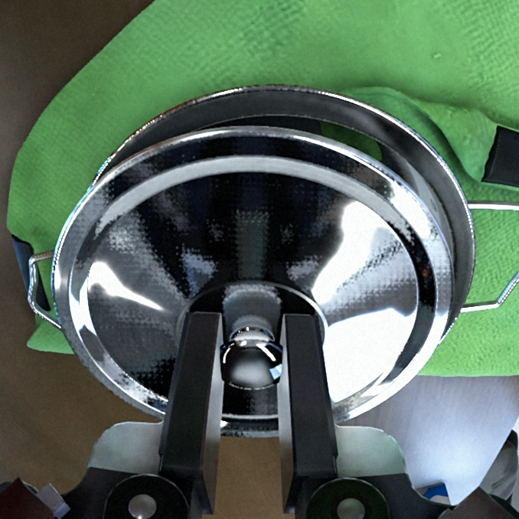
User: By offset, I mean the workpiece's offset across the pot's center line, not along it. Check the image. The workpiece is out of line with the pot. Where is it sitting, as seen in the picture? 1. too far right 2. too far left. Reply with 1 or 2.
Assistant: 2

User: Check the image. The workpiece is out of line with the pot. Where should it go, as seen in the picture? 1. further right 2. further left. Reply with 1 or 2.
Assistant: 1

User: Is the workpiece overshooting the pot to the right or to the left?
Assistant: left

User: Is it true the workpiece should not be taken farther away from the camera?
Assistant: Yes
